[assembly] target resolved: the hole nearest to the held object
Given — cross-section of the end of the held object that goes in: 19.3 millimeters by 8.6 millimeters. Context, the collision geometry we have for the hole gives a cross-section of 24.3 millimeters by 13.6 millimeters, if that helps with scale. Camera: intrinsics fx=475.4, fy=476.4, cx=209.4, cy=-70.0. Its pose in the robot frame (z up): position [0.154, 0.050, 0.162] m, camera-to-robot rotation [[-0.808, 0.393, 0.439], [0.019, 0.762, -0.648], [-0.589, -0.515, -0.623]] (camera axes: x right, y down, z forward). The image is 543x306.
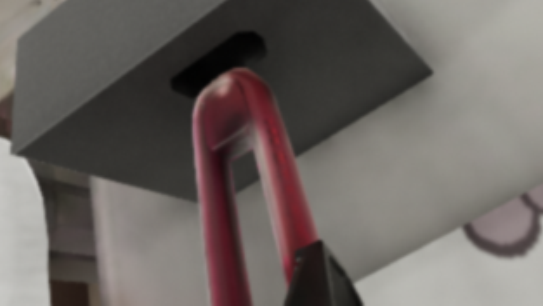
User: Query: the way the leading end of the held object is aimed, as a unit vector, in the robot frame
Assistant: [0.23, -0.96, -0.14]

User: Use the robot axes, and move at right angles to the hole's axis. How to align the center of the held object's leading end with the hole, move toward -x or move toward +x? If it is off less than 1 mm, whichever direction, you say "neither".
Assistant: neither

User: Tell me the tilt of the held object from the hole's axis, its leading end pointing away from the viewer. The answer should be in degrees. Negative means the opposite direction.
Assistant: 6

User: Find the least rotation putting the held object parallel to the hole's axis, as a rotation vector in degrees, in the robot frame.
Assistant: [-8, -2, 3]

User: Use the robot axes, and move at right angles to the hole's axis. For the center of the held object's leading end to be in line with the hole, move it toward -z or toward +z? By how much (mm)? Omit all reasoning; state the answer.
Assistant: 0.0 mm

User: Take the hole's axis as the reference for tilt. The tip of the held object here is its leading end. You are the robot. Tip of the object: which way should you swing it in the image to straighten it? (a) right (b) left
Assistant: b
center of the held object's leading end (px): [227, 79]
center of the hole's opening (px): [220, 66]
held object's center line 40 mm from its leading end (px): [266, 291]
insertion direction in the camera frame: [-0.25, -0.61, 0.75]
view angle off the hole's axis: 57°
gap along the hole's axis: 3.8 mm
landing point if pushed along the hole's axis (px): [222, 65]
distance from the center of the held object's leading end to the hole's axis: 0.5 mm
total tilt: 9°
